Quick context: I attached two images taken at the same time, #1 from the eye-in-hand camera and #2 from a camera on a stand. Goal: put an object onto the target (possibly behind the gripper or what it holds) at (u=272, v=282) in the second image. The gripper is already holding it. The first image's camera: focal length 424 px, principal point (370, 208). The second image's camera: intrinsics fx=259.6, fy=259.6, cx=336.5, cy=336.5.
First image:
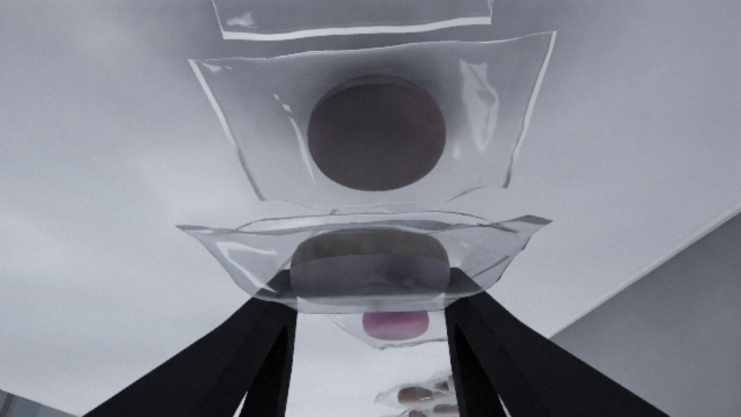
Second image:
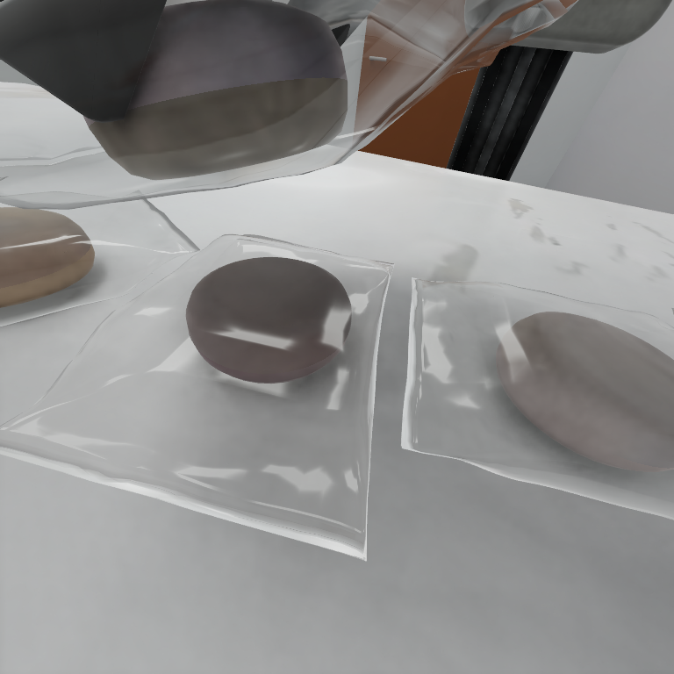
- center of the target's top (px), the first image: (378, 161)
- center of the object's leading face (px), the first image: (368, 237)
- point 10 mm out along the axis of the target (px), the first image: (379, 189)
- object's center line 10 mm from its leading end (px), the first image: (369, 274)
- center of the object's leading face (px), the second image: (245, 171)
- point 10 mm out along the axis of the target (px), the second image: (269, 242)
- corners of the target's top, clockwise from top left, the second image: (93, 319), (227, 228), (382, 259), (356, 385)
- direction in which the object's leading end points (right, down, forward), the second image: [0.15, 0.76, 0.63]
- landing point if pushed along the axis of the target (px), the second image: (257, 271)
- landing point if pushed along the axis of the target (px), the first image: (367, 174)

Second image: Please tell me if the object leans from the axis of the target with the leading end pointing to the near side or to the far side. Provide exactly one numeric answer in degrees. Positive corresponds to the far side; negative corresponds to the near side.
-8

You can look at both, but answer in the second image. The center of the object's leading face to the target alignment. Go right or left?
right

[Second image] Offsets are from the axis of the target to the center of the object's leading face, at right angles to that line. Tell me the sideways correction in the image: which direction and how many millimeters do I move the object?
Right, 3.4 mm

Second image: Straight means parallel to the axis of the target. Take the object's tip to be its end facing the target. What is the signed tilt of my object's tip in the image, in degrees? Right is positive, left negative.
13°

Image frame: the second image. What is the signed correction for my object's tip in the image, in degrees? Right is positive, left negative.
-13°

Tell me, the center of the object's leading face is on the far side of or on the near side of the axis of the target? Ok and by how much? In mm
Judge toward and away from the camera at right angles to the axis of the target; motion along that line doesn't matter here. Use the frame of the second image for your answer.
5.6 mm to the far side

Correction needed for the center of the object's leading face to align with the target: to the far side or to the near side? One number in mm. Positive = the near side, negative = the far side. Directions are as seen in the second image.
5.6

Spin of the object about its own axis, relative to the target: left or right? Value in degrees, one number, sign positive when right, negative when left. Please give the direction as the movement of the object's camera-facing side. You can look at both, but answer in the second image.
-2

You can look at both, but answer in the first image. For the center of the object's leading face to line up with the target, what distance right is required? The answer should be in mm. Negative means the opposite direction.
3.3

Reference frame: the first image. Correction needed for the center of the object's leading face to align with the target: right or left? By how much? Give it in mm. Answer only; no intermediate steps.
3.3 mm right
